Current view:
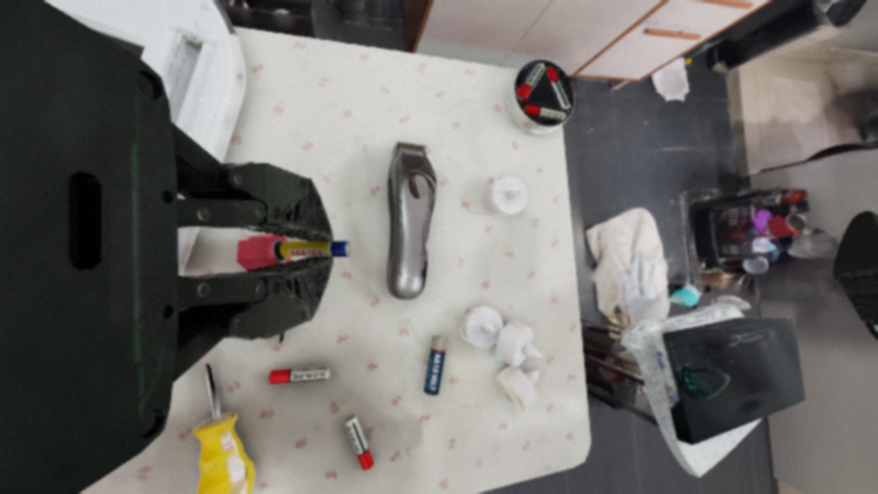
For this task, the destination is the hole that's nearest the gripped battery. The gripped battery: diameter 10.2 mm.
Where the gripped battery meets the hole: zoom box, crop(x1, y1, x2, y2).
crop(240, 200, 380, 340)
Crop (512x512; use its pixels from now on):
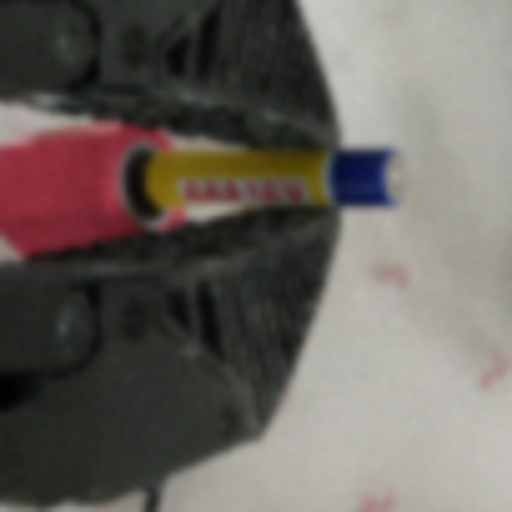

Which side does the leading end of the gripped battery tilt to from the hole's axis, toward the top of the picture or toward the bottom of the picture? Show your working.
Leading end at [162, 179]
30 mm back along its center line: [321, 178]
If it were straight, that would be at [322, 158]
The difference has a component of 19.8 px toward the bottom of the picture
At about 5.91 px/mm, that's 19.8 / 5.91 = 3.4 mm
Its back end leans asin(3.4 / 30) = 7° that way, so its leading end points toward the top of the picture
Answer: up
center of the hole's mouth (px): [148, 184]
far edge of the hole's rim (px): [170, 181]
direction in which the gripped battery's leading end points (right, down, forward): [-0.98, 0.01, 0.18]
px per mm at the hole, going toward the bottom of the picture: 5.7
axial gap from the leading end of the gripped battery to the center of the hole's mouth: 3.9 mm
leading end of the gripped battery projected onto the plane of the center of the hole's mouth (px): [141, 181]
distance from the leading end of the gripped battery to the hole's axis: 1.7 mm
